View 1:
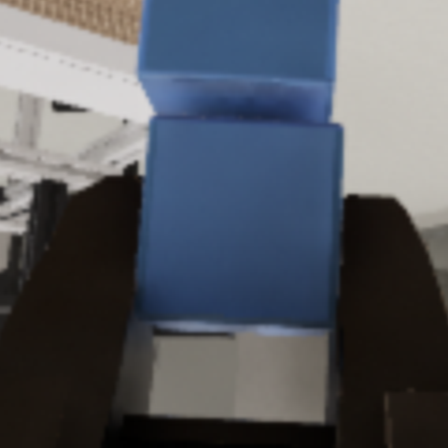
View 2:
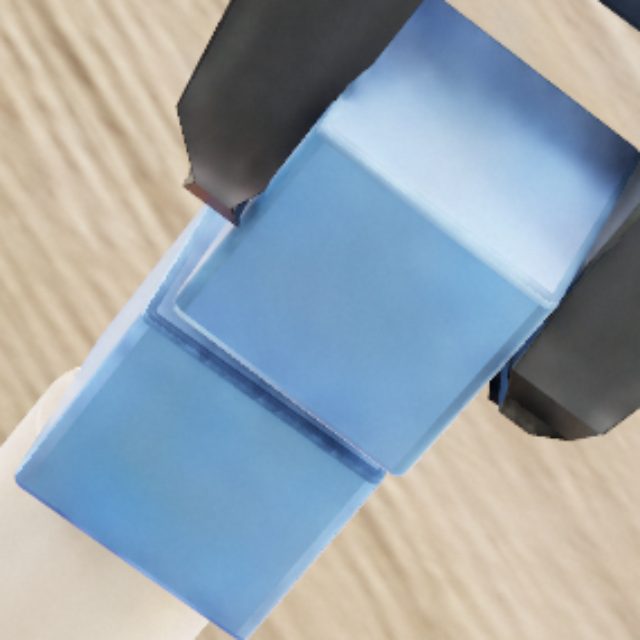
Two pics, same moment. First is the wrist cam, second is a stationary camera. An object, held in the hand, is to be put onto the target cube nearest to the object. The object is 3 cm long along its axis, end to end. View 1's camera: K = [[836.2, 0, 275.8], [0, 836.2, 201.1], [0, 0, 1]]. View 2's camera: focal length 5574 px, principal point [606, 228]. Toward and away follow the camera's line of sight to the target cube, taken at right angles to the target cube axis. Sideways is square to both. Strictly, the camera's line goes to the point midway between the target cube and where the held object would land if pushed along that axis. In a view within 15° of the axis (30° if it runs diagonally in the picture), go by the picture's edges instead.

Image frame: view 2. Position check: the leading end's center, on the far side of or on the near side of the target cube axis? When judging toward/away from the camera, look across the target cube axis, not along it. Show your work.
View 2: leading end at [332, 319], target cube at [306, 322]
View 1: leading end at [249, 142], target cube at [240, 113]
Let g be the gap along the axis, d the offset away from view 2's camera, and s the offset to the right in view 2
s ≈ 1.9 mm
In view 2 it looks 1.9 mm out along the axis: 0.79 g + 0.61 d = 1.9
In view 1 it looks 4.7 mm out along the axis: 0.94 g - 0.34 d = 4.7
Solving: g = 4.2 mm, d = -2.3 mm
Answer: near side

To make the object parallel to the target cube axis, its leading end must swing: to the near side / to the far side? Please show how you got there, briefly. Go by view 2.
Leading end at [332, 319]
30 mm back along its center line: [486, 140]
If it were straight, that would be at [487, 131]
The difference has a component of 6.8 px to the near side
At about 5.85 px/mm, that's 6.8 / 5.85 = 1.2 mm
Its tail end leans asin(1.2 / 30) = 2° that way, so its leading end points to the far side
Answer: near side

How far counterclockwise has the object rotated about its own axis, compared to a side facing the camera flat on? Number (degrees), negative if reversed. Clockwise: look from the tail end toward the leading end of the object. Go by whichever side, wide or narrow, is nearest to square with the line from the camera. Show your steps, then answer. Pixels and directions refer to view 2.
Across its leading end, its midline runs from [218, 233] to [446, 406]
Square to the camera, that would run from [223, 226] to [442, 412]
So it's rolled about 5° counterclockwise
Answer: 5

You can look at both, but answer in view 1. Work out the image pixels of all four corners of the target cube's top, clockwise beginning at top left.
[132, 74], [336, 84], [328, 144], [162, 135]

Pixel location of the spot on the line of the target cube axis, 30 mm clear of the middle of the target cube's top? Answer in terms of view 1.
[226, 297]

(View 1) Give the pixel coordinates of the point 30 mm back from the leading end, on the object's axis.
[239, 327]

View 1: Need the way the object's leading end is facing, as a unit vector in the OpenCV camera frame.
[0.05, -0.98, 0.20]

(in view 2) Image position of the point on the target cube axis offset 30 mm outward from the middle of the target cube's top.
[459, 136]

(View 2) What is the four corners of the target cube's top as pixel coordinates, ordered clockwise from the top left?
[231, 166], [464, 333], [384, 483], [141, 310]

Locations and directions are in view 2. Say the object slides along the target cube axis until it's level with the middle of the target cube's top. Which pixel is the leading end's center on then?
[312, 345]

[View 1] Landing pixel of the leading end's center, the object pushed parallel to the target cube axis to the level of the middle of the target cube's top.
[251, 118]
